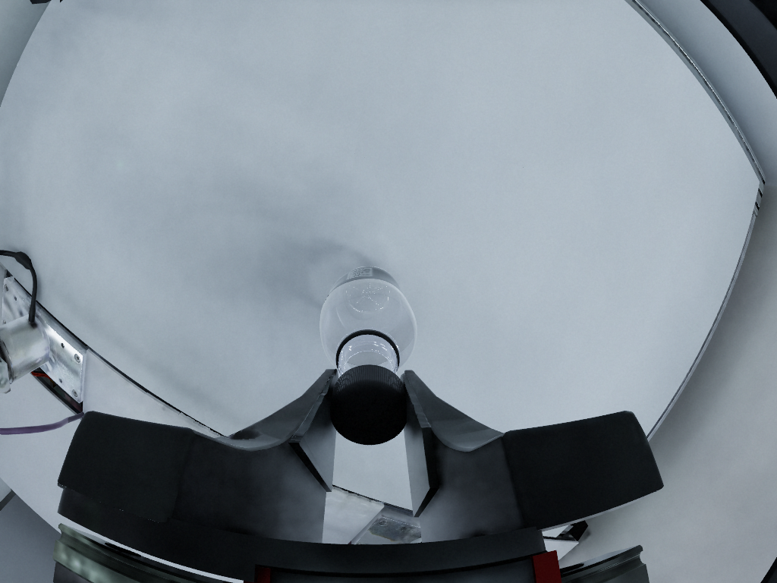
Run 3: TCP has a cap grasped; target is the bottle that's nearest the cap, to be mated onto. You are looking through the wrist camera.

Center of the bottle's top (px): (368, 374)
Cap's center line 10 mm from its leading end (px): (369, 410)
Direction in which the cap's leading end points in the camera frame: [-0.04, -0.23, 0.97]
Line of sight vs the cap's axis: 31°
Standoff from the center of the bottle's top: 14 mm
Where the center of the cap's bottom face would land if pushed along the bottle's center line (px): (369, 380)
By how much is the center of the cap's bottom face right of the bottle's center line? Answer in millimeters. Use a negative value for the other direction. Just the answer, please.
0
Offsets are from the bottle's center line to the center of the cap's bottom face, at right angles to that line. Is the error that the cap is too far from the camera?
Yes
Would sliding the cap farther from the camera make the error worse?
Yes
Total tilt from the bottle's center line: 1°
